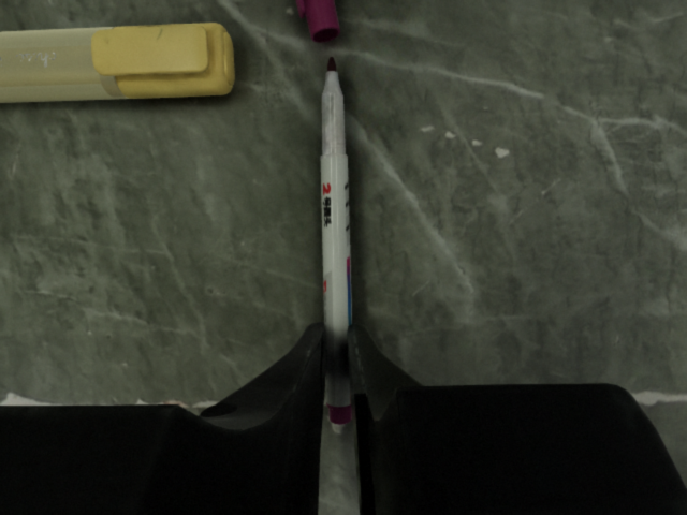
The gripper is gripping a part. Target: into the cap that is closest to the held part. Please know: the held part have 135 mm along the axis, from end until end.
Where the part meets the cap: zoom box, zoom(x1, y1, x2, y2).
zoom(270, 0, 420, 150)
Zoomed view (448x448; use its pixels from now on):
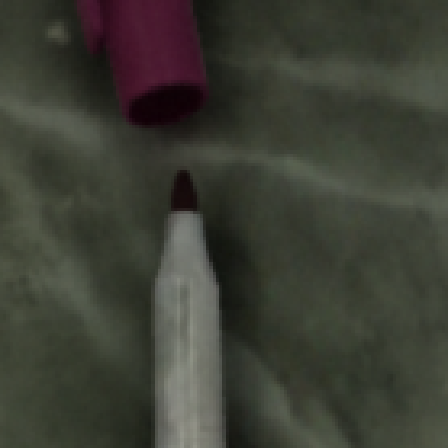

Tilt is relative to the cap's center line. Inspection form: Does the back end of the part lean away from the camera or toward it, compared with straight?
The back end leans 3° toward the camera.

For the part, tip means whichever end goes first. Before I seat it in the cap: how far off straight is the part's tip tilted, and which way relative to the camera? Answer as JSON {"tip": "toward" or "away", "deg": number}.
{"tip": "away", "deg": 3}

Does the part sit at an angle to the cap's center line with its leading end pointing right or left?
right

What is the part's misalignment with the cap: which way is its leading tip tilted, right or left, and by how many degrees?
Right, 11 degrees

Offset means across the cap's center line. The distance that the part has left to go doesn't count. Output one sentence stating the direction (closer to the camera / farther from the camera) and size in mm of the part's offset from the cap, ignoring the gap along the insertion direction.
The part is 1.9 mm closer to the camera.

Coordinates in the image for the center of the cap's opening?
(166, 105)

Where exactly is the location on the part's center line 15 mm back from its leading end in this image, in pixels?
(186, 298)

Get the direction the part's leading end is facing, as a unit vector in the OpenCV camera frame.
[-0.02, -1.00, -0.08]

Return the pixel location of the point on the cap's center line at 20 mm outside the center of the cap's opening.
(203, 273)

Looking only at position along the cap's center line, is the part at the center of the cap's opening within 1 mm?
no

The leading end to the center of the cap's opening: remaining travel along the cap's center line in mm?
8.4 mm

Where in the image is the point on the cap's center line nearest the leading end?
(182, 176)

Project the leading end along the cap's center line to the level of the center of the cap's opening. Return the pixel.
(167, 97)
